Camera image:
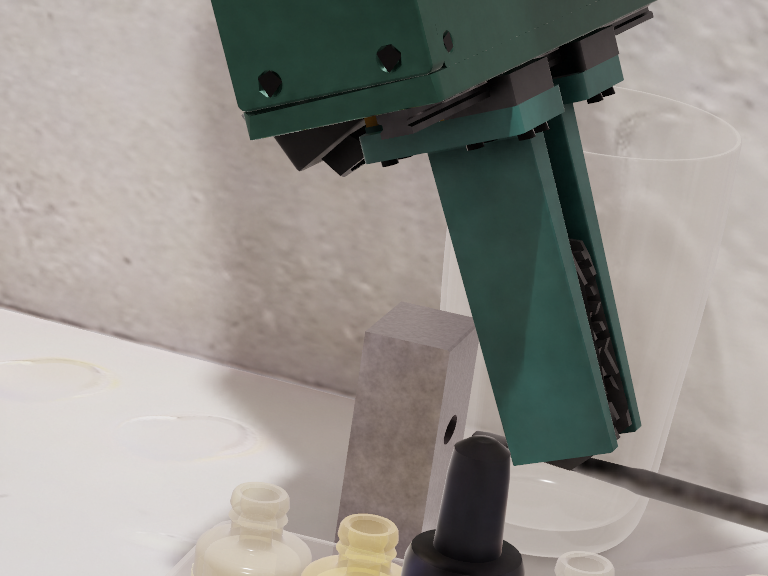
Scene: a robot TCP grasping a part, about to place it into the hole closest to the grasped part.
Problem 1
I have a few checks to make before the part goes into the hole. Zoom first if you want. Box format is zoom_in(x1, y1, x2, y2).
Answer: zoom_in(410, 370, 510, 470)
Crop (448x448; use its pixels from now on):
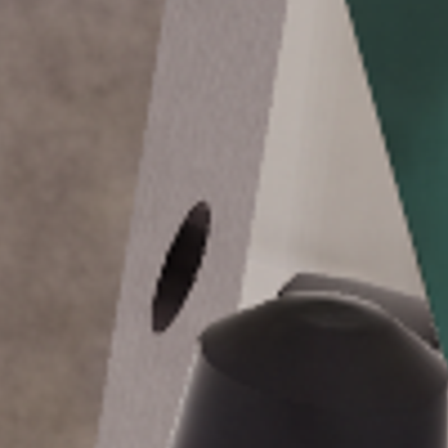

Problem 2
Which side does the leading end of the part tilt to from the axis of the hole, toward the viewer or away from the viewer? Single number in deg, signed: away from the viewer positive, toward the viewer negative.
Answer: 6

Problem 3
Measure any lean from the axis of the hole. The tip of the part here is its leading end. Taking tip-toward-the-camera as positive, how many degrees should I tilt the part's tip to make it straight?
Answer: 6 degrees

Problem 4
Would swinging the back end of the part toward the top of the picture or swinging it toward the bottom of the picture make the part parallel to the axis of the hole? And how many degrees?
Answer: 3° up

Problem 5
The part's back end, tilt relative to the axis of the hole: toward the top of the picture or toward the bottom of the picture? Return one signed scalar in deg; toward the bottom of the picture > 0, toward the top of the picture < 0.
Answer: 3

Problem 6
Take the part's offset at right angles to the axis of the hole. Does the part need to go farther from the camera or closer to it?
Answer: Farther from the camera, by 5 mm.

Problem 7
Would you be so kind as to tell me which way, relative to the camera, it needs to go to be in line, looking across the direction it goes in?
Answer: Away from the camera
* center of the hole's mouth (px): [180, 267]
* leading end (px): [290, 284]
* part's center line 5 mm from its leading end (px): [380, 311]
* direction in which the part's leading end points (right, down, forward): [-0.90, -0.25, 0.35]
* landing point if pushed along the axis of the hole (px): [164, 254]
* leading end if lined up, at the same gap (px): [306, 296]
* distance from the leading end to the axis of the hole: 5 mm
